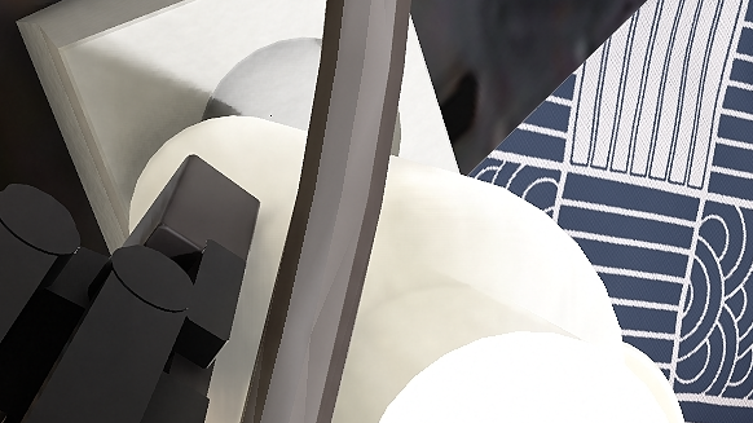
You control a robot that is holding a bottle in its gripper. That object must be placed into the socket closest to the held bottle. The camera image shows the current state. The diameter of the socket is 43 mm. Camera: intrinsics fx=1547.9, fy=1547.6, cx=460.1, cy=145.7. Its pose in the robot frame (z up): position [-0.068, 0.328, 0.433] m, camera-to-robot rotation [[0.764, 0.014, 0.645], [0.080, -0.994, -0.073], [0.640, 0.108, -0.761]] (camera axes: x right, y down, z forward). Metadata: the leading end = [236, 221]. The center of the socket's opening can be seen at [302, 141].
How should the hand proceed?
Tilt the bottle's tail end 8° to the right and 12° toward the bottom of the picture, pivoting on its leading end. Move the bottle 16.1 mm to the right and 12.9 mm toward the top of the picture. Then slide it straight in.
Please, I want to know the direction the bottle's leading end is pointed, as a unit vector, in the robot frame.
[0.44, -0.04, -0.90]
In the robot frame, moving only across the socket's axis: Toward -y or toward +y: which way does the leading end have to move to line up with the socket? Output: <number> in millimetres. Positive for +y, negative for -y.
14.9
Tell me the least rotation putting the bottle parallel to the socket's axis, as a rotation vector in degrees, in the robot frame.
[10, 9, 4]
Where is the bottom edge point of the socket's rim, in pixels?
[304, 241]
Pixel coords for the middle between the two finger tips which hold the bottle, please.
[392, 362]
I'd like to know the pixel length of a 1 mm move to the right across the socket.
4.7
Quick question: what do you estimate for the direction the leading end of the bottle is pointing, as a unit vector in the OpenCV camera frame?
[-0.24, -0.05, 0.97]
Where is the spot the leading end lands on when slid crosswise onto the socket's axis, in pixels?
[313, 150]
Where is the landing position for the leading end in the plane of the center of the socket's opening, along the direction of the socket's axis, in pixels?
[227, 210]
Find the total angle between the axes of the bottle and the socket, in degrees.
14°
